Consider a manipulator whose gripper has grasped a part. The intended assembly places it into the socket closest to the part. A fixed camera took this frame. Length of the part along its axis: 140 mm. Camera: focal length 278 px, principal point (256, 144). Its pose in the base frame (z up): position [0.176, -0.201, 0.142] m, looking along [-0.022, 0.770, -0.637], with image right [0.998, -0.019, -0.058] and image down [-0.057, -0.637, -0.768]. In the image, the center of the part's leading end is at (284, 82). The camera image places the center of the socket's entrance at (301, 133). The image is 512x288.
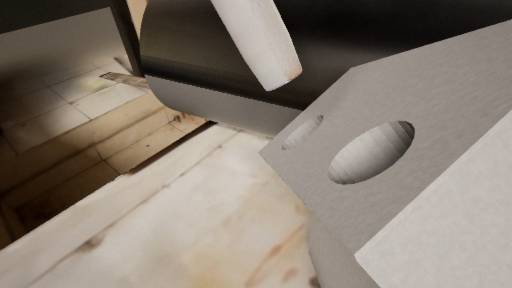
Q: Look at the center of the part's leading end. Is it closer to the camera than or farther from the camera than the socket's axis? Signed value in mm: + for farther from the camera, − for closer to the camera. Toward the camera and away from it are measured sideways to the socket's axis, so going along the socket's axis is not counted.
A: -7.4

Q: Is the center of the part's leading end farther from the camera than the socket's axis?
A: No

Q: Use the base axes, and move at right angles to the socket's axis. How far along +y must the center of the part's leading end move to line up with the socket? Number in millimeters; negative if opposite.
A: 5.1

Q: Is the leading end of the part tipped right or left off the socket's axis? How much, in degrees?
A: 10.8 degrees left

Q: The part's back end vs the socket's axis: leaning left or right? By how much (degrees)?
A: 10.8 degrees right

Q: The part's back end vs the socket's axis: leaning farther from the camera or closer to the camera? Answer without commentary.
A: Closer

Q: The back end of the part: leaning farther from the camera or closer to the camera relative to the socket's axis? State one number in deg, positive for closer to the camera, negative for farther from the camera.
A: 3.6

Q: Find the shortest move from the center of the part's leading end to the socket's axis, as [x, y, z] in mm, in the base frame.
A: [-4.9, 5.1, -6.5]

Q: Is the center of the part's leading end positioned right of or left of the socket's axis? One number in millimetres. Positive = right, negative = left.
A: 6.2

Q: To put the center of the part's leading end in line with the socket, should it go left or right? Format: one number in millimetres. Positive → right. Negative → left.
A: -6.2

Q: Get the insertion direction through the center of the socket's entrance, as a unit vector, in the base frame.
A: [0.61, -0.34, -0.72]
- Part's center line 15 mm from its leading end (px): (259, 37)
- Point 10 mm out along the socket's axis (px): (282, 111)
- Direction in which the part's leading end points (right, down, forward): [0.50, 0.82, 0.27]
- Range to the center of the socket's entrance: 9.7 cm
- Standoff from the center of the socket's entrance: 17.6 mm
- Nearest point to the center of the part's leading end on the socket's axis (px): (268, 94)
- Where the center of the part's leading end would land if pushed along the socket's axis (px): (319, 125)
